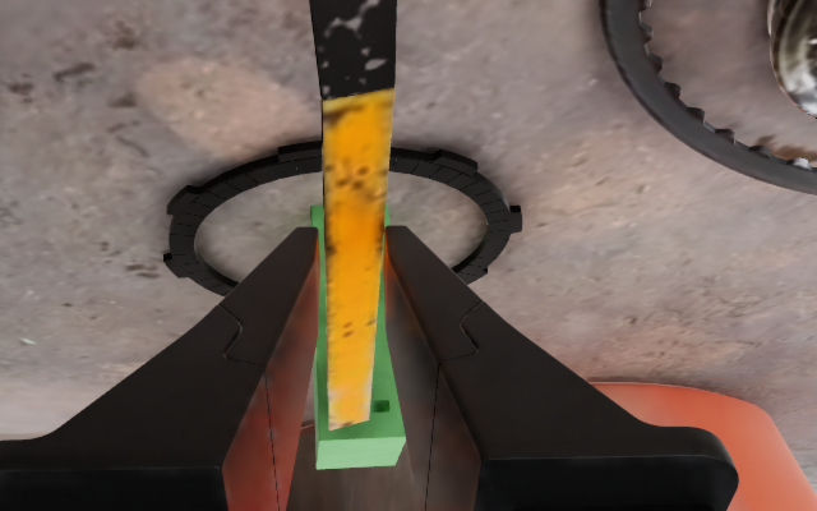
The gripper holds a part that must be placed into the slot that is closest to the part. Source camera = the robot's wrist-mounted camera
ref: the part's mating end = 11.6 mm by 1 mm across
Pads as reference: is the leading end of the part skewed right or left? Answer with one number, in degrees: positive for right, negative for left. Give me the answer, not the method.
0
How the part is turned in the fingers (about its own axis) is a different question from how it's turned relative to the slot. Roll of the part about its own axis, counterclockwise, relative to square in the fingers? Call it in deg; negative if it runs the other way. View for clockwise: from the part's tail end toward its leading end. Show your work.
Across its leading end, its midline runs from (328, 429) to (368, 418)
Square in the fingers, that would run from (328, 424) to (369, 423)
So it's rolled about 15° counterclockwise
Answer: 15
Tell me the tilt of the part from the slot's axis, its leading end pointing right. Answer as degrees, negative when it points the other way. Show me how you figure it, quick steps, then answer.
Leading end at (348, 424)
50 mm back along its center line: (349, 346)
If it were straight, that would be at (361, 361)
The difference has a component of 14.8 px left
At about 4.41 px/mm, that's 14.8 / 4.41 = 3.4 mm
Its tail end leans asin(3.4 / 50) = 4° that way, so its leading end points right
Answer: 4
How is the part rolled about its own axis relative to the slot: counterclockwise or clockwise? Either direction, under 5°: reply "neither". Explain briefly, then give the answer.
Across its leading end, its midline runs from (328, 429) to (368, 418)
Matched to the slot, that would run from (328, 425) to (369, 422)
So it's rolled about 12° counterclockwise
Answer: Counterclockwise
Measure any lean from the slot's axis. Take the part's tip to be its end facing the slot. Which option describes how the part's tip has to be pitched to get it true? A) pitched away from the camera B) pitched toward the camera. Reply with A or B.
A
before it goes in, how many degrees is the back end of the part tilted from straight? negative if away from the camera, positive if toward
-4°
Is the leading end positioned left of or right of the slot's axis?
Left
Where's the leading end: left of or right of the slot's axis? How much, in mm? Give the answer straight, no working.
Left, 3.5 mm
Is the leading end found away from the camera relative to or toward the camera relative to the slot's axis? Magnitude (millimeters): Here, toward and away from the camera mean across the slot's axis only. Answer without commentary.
Toward, 8.3 mm
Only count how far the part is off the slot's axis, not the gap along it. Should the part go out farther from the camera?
Yes
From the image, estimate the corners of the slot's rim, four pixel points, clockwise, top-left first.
(340, 401), (389, 399), (390, 411), (341, 413)
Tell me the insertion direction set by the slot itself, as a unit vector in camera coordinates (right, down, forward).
[-0.12, 0.45, 0.88]
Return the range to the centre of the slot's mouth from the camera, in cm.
25.8 cm
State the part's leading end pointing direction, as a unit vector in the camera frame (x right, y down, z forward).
[-0.06, 0.52, 0.85]
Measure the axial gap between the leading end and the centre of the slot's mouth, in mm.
7.7 mm
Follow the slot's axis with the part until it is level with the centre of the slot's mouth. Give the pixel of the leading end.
(347, 431)
